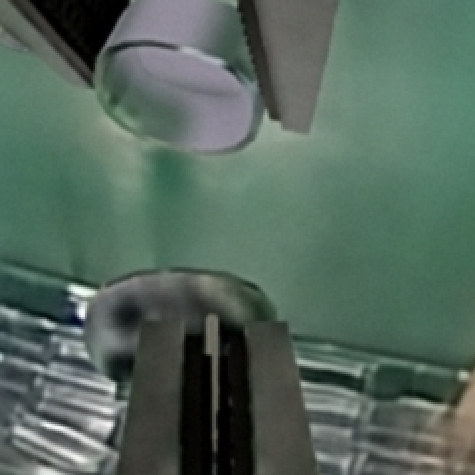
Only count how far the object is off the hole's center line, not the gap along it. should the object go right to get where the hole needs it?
no

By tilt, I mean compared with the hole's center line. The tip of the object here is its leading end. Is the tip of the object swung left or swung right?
It's swung left.

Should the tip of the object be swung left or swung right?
It should be swung right.

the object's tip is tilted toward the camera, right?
no

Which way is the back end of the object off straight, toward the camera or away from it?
Toward the camera, by 23°.
